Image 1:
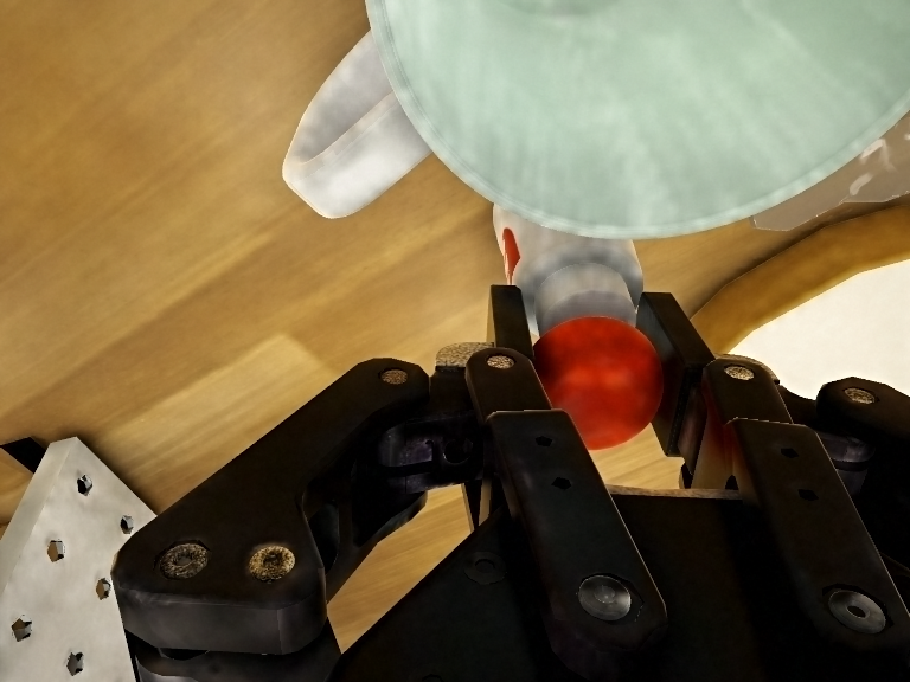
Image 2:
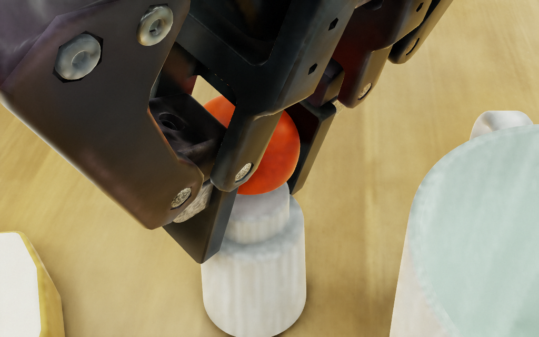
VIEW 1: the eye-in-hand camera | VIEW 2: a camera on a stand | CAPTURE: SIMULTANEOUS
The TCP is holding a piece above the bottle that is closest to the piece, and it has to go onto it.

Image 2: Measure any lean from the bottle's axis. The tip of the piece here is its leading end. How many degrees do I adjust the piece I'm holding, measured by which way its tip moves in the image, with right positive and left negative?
13°
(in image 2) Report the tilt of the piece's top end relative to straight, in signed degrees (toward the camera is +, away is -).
+8°
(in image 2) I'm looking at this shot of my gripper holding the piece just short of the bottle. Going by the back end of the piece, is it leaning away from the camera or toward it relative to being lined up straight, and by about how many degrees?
Toward the camera, 8°
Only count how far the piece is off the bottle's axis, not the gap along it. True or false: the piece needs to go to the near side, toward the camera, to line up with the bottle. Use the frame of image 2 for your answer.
True
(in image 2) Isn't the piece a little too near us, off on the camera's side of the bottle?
No
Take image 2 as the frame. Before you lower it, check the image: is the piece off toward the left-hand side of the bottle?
Yes
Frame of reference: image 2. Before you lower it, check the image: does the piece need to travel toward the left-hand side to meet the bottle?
No
